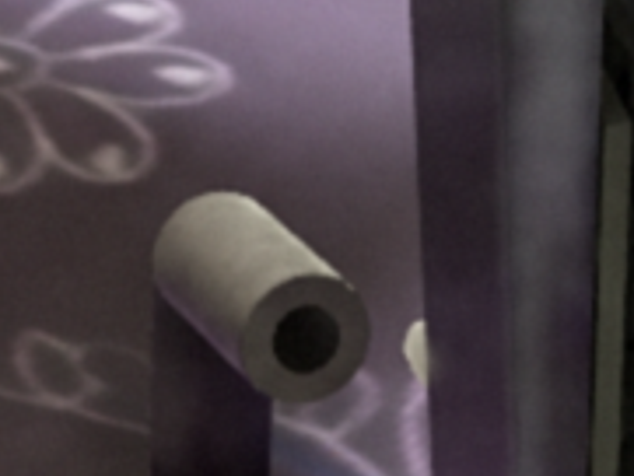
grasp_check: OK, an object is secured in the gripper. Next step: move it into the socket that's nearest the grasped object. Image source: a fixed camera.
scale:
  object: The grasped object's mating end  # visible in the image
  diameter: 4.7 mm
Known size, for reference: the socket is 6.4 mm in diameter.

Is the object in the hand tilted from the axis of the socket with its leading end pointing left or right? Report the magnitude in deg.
Unclear from this view: probably between 25° left and 9° right. I'd look again from closer, or from another side.

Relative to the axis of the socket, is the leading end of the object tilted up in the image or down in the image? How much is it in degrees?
Hard to tell from this view: somewhere between 32° up and 1° down. A closer look or another angle would help.

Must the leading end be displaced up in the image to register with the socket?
no

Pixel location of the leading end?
(420, 331)

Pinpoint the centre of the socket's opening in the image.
(306, 339)

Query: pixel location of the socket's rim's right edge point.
(340, 335)

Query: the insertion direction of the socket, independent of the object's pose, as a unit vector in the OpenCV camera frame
[-0.35, -0.28, 0.89]

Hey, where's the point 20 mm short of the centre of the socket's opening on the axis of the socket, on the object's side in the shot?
(385, 413)

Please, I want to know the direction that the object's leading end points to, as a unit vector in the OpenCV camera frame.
[-0.28, -0.41, 0.87]

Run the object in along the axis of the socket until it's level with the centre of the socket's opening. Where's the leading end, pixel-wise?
(353, 272)
